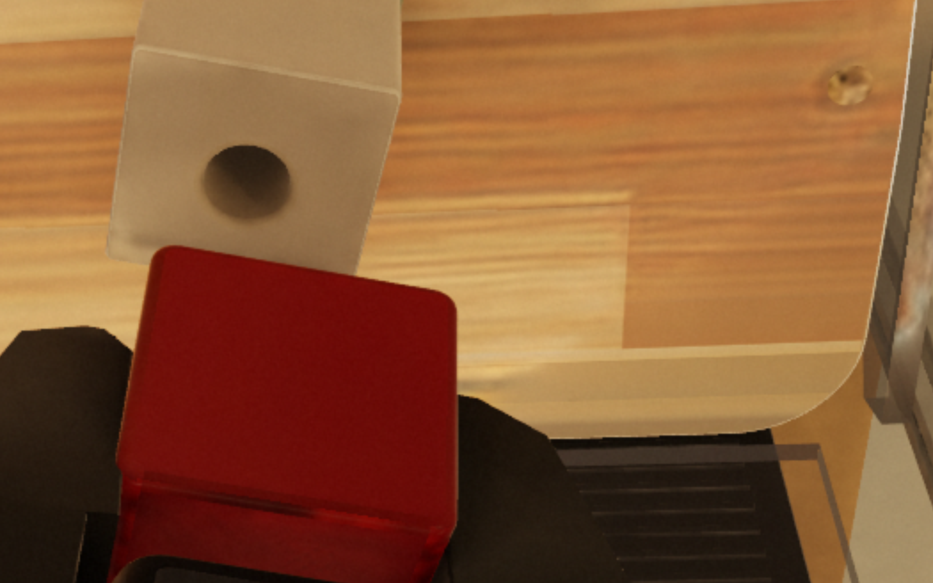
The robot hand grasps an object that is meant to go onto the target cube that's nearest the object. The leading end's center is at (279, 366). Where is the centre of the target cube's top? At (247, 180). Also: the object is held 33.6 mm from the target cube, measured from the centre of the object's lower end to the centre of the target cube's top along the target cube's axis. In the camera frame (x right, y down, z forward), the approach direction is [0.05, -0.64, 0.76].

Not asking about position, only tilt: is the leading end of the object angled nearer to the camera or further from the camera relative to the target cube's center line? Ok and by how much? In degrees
nearer, 9 degrees

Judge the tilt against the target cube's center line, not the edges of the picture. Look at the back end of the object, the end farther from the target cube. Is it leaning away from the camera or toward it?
Away

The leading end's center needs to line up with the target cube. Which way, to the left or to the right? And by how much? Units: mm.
left, 5 mm

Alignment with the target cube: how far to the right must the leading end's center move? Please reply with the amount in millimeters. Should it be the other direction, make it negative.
-5

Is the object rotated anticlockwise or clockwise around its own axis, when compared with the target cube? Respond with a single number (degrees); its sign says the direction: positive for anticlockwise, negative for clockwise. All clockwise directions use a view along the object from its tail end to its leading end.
-1

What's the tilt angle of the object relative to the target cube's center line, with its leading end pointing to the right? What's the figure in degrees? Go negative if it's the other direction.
1
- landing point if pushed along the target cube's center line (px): (291, 184)
